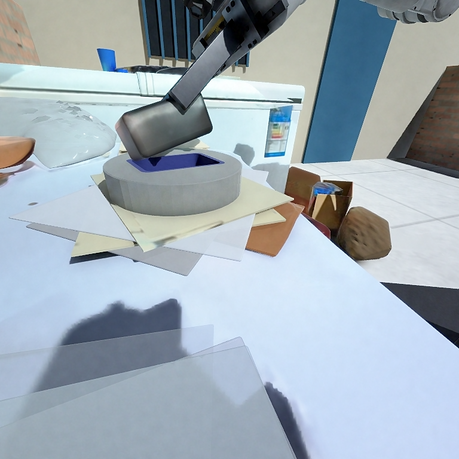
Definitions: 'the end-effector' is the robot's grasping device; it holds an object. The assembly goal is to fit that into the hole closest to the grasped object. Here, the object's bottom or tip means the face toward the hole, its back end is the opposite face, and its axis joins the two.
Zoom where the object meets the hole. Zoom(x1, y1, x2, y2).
zoom(90, 70, 260, 240)
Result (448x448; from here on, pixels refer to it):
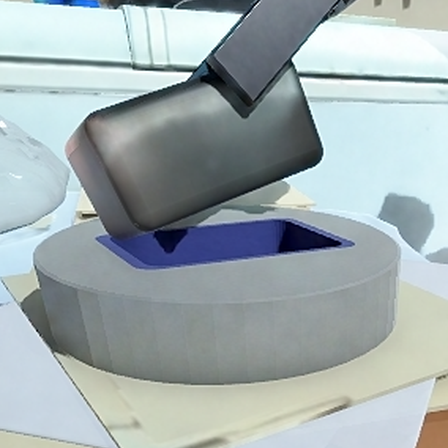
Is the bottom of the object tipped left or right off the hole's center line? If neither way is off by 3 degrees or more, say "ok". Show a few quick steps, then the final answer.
Bottom at [219, 203]
30 mm back along its center line: [185, 125]
If it were straight, that would be at [212, 120]
The difference has a component of 28.5 px left
At about 2.74 px/mm, that's 28.5 / 2.74 = 10.4 mm
Its back end leans asin(10.4 / 30) = 20° that way, so its bottom points right
Answer: Right
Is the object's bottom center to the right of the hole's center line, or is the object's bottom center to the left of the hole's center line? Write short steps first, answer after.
Bottom at [219, 203], hole at [228, 240]
Gap along the axis ≈ 15.5 mm
Pushed straight in, it lands at [223, 242]
Its miss has a component of 4.9 px left
Scale that way ≈ 2.45 px/mm
Offset = 4.9 / 2.45 = 2.0 mm
Answer: Left
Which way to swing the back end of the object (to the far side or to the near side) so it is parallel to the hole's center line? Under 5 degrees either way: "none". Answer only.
Near side
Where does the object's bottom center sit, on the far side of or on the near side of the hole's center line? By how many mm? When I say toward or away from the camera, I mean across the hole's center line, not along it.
Can't tell exactly from this view: probably between 12.0 mm to the near side and 1.0 mm to the near side. I'd look again from closer, or from another side.
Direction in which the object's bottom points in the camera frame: [0.33, 0.84, 0.43]
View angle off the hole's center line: 75 degrees
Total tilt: 22 degrees
